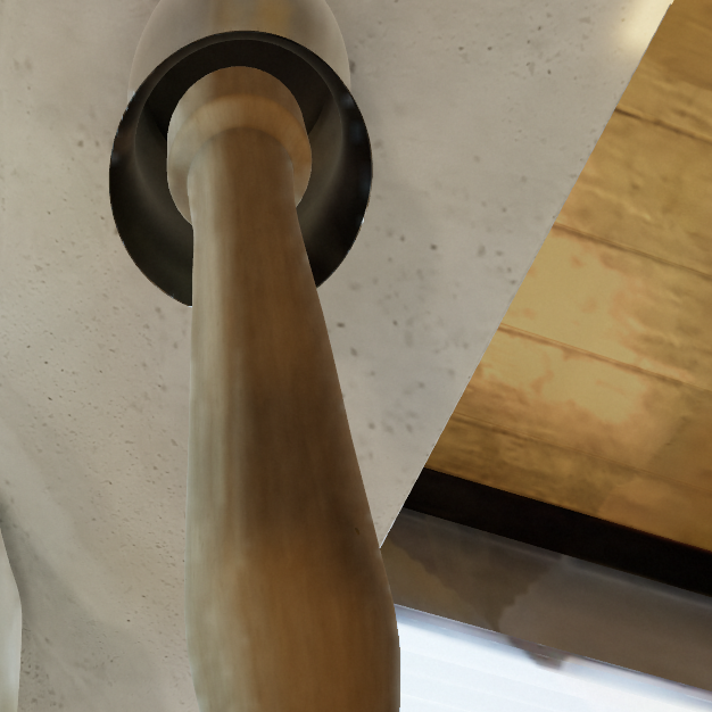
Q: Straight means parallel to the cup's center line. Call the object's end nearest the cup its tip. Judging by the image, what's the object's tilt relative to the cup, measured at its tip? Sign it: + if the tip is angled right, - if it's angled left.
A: -4°

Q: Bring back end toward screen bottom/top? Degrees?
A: Toward screen top, 12°

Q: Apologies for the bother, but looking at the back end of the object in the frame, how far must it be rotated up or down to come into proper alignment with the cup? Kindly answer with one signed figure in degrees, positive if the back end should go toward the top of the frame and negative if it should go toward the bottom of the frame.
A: +12°

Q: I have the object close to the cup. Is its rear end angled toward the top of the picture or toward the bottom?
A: Bottom

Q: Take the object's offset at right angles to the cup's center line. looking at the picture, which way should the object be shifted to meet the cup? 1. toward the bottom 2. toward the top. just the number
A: 1

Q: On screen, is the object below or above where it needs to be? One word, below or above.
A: above

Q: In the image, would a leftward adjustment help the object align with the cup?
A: No
